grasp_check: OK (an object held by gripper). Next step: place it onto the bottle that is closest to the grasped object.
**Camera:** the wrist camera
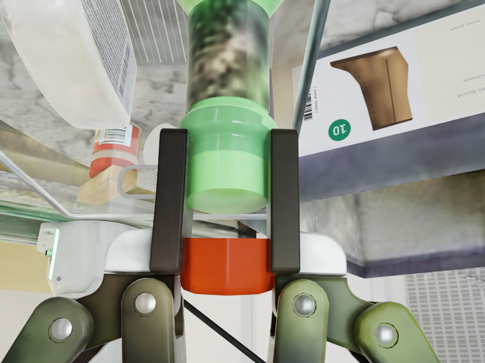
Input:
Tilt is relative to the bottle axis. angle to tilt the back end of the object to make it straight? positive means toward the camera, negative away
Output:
+14.8°
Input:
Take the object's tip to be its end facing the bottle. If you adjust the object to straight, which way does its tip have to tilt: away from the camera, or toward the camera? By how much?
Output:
Away from the camera, 14.8 degrees
